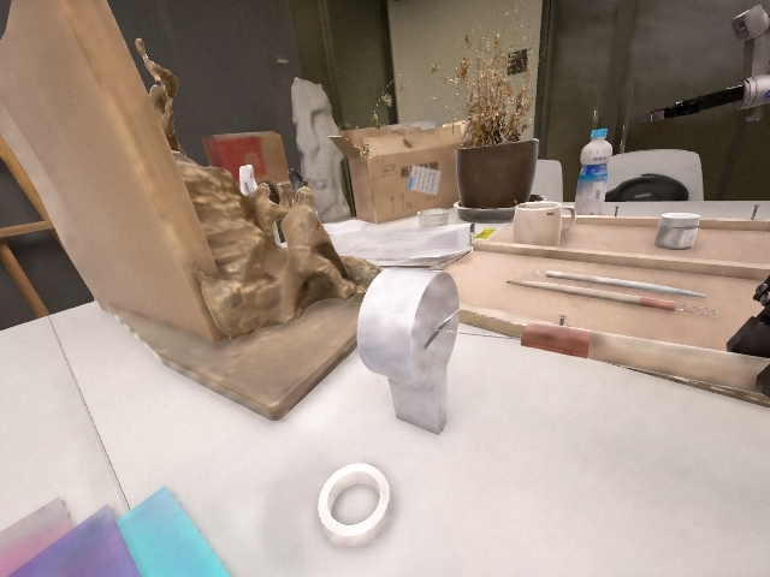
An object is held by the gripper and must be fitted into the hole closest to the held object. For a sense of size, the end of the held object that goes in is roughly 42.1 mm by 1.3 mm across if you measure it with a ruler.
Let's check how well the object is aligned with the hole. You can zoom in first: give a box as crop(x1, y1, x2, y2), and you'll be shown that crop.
crop(370, 120, 770, 520)
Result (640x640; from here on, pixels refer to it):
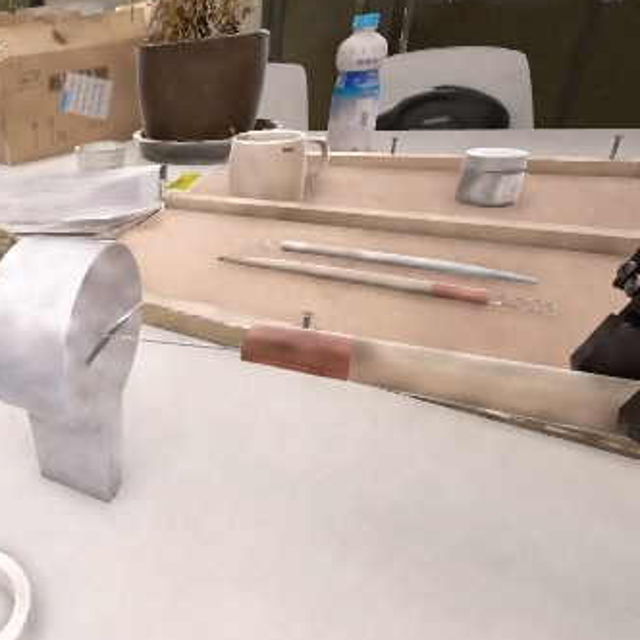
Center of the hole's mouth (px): [109, 336]
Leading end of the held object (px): [122, 317]
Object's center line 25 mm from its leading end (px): [181, 328]
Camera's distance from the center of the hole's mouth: 22.1 cm
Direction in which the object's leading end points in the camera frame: [-0.83, -0.12, 0.55]
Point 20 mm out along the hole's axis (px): [154, 345]
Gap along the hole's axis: 5.7 mm
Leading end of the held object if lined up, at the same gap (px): [121, 338]
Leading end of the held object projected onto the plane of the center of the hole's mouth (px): [109, 315]

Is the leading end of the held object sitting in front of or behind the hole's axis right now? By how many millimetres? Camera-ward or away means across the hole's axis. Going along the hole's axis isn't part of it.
Can't tell exactly from this view: probably between 9.0 mm in front and 1.0 mm behind. A closer look or another angle would help.

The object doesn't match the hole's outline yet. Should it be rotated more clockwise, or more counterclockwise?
It should be rotated more counterclockwise.

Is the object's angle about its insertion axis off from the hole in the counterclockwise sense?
No.

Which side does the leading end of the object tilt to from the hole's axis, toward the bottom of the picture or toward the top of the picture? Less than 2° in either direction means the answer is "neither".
neither
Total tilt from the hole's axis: 1°
